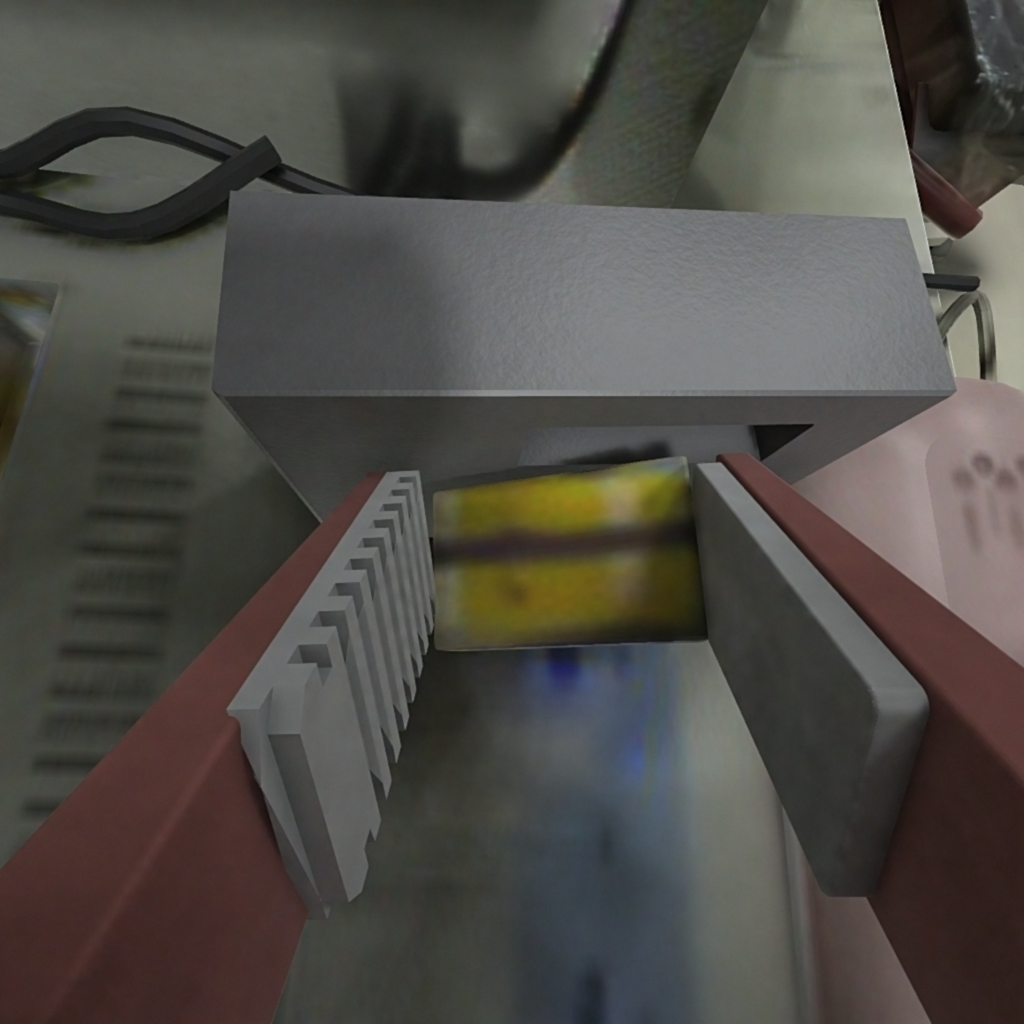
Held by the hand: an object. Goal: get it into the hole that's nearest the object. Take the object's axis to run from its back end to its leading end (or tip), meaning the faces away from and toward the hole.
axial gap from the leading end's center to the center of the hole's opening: 4.3 mm

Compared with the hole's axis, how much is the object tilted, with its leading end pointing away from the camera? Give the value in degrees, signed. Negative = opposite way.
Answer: -0.5

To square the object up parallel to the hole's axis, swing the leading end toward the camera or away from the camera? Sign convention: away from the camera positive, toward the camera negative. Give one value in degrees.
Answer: 0.5
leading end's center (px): [558, 484]
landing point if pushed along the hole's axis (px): [556, 455]
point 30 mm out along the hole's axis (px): [688, 666]

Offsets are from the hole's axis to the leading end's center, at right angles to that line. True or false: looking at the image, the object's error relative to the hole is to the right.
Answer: False

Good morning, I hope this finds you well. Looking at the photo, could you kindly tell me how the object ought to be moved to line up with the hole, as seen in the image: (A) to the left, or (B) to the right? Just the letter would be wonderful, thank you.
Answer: B

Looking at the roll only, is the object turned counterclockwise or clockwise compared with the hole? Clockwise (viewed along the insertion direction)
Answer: counterclockwise
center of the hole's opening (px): [658, 445]

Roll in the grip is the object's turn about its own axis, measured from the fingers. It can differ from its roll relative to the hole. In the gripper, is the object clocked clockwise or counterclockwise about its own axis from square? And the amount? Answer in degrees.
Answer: counterclockwise, 11.8°
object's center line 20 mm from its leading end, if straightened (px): [570, 628]
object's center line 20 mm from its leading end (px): [570, 628]
